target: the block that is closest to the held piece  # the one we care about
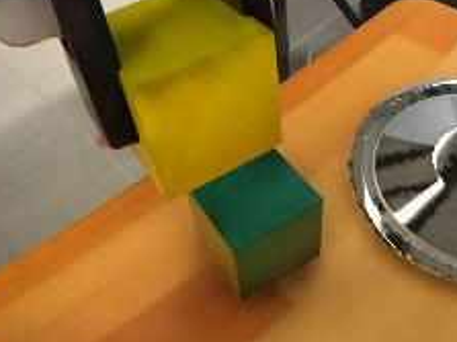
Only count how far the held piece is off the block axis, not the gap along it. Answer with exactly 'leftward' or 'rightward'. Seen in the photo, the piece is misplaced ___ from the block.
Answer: leftward

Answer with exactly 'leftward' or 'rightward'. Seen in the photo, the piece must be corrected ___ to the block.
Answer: rightward

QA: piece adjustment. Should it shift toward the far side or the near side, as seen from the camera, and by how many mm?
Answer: Far side, 6.2 mm

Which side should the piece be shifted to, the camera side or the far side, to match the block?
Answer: The far side, 6.2 mm.

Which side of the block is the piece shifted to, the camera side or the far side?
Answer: The camera side, 6.2 mm.
